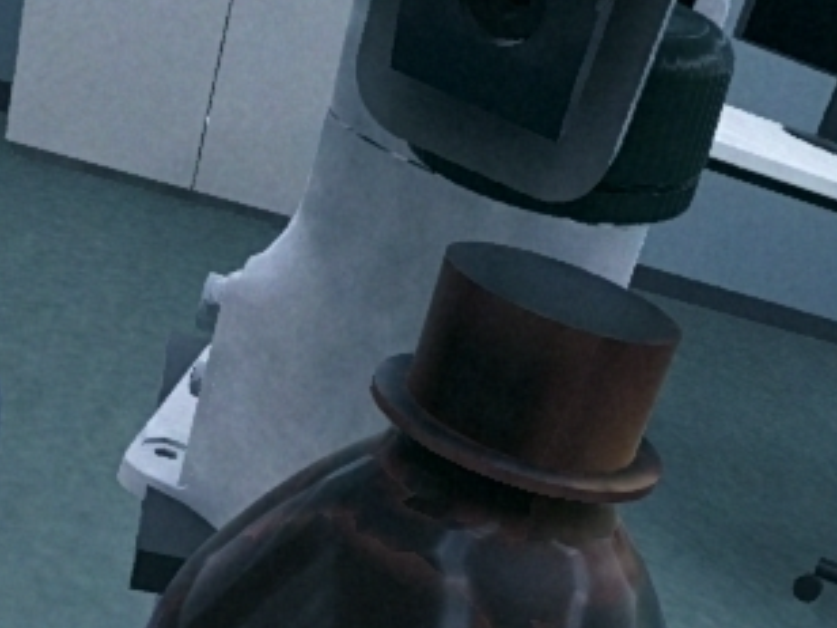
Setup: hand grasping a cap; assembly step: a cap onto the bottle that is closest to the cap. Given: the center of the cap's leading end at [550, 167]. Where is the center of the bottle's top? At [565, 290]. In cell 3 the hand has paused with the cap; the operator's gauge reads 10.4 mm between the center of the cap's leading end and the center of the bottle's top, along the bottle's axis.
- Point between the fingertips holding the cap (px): [545, 37]
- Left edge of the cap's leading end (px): [407, 130]
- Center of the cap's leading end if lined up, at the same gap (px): [601, 189]
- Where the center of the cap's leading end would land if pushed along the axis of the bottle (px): [517, 268]
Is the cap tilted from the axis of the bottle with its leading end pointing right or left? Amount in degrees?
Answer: 7° right
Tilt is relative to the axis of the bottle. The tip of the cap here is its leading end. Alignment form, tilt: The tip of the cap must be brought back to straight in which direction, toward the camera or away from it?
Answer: The tip must be brought back 8° toward the camera.
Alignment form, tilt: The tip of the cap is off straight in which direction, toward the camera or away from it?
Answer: The tip is off straight by 8° away from the camera.
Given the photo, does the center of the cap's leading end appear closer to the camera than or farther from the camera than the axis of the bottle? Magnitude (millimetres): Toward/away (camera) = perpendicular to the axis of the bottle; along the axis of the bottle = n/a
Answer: 1.5 mm farther
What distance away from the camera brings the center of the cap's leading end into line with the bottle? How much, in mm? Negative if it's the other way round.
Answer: -1.5
